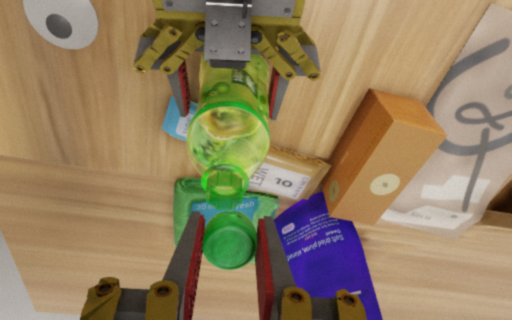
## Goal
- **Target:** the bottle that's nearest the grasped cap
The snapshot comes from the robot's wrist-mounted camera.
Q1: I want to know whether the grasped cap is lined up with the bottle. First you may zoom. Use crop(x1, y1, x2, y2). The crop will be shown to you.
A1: crop(170, 170, 290, 290)
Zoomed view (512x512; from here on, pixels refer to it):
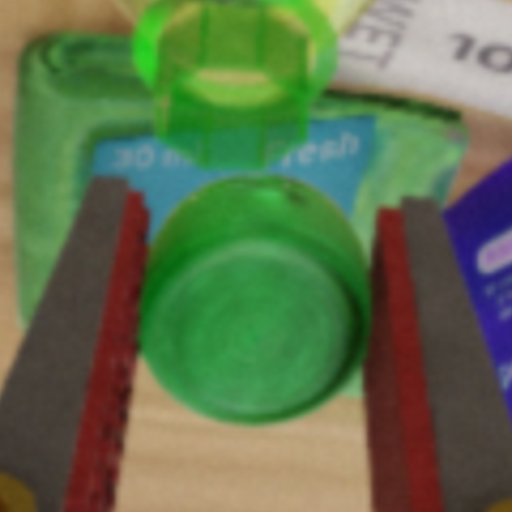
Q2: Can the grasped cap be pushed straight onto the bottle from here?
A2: No. Tilt the grasped cap's tail end 20° away from the viewer, pivoting on its leading end. Shift the grasped cap 4.8 mm to the left. Then guide it straight on.
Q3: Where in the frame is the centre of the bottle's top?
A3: (231, 118)
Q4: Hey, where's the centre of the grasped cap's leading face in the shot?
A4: (256, 263)
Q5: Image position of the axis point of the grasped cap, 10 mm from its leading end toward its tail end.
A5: (255, 305)
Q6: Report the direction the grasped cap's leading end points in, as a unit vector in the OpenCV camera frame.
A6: [-0.06, -0.34, 0.94]
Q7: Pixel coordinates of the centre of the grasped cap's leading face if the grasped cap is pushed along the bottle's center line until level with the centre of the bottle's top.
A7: (263, 122)
